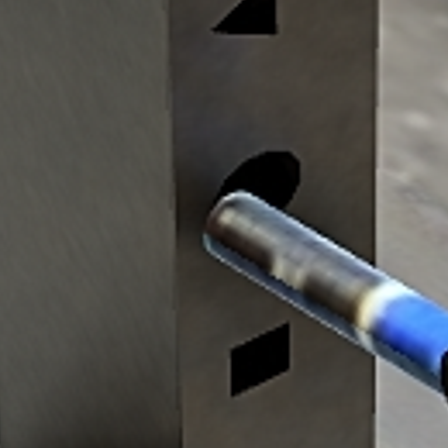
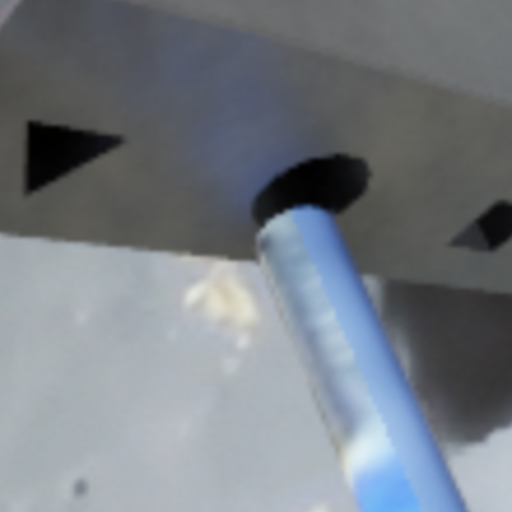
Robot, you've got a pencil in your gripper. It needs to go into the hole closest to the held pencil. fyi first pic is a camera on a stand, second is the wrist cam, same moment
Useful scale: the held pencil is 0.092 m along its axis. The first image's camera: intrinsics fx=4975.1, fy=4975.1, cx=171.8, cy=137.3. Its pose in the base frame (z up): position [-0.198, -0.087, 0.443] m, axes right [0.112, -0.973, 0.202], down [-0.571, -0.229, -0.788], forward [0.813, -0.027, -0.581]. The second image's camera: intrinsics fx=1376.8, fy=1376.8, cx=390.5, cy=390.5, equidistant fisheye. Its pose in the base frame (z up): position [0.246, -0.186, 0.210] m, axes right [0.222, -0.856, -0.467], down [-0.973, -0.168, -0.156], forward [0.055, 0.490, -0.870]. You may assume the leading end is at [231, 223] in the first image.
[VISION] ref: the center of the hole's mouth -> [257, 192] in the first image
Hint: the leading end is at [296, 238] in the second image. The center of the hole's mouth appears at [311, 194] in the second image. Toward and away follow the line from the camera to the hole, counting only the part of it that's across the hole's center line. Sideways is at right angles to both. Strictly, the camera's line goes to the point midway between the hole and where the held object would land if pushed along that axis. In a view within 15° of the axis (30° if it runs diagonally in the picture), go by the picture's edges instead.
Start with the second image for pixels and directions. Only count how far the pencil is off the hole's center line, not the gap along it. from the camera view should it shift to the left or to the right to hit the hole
to the right
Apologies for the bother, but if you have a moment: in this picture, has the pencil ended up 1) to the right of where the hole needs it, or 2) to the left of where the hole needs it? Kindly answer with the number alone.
2
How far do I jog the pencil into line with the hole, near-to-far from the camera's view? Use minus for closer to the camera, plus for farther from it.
-3.8 mm
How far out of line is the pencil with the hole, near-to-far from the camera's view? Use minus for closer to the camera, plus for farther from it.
+3.8 mm
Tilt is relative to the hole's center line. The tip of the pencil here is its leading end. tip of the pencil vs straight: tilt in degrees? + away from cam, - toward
+14°
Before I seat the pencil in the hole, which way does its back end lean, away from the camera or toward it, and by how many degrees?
Toward the camera, by 14 degrees.
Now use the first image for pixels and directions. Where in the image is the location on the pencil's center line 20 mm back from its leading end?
[345, 293]
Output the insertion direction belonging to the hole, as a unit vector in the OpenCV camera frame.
[-0.53, -0.59, 0.61]
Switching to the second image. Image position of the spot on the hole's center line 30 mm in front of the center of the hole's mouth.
[433, 474]
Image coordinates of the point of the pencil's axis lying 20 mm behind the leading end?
[364, 395]
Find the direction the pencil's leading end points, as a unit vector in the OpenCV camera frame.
[-0.34, -0.75, 0.56]
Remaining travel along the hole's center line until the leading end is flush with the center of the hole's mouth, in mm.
1.7 mm
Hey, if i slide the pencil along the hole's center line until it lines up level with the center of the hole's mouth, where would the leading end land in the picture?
[290, 224]
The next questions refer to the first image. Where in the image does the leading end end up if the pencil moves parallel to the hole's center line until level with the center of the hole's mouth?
[223, 215]
